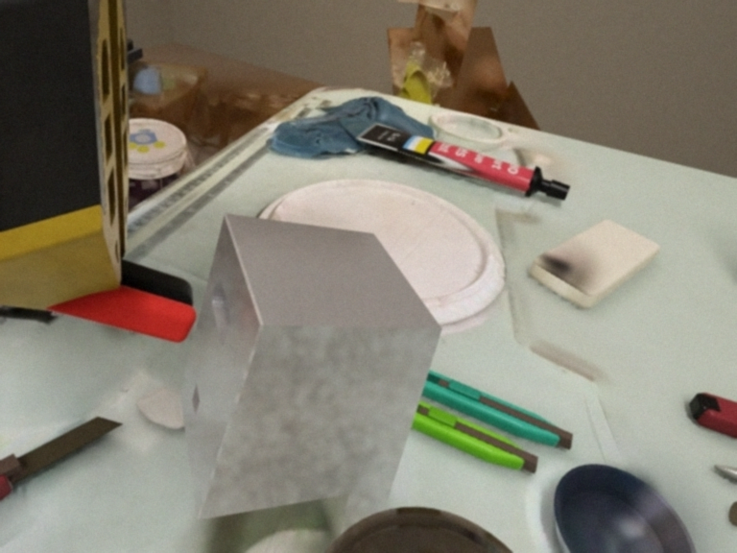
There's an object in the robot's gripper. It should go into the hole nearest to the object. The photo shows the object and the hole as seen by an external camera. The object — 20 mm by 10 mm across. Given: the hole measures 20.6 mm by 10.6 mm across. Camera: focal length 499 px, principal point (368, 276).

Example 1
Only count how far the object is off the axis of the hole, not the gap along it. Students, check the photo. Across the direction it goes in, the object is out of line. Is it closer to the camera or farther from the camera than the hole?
Closer

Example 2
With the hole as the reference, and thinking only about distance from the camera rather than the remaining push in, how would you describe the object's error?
Closer to the camera than the target

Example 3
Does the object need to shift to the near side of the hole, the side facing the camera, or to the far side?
far

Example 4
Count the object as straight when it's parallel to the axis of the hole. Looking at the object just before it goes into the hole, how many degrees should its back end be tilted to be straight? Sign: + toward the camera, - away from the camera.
-2°

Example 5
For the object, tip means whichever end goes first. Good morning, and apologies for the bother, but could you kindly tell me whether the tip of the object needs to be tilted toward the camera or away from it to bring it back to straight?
Toward

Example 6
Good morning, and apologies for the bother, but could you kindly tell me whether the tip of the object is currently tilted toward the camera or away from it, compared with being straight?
Away

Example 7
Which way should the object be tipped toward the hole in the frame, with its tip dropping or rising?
rising

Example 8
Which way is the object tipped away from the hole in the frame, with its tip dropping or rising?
dropping

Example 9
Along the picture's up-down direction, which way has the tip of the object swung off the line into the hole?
Downward

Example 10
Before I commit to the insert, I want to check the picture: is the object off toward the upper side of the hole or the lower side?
It's off toward the lower side in the picture.

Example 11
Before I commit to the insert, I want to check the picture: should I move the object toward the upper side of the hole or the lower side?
Move it toward the upper side in the picture.

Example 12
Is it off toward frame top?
No
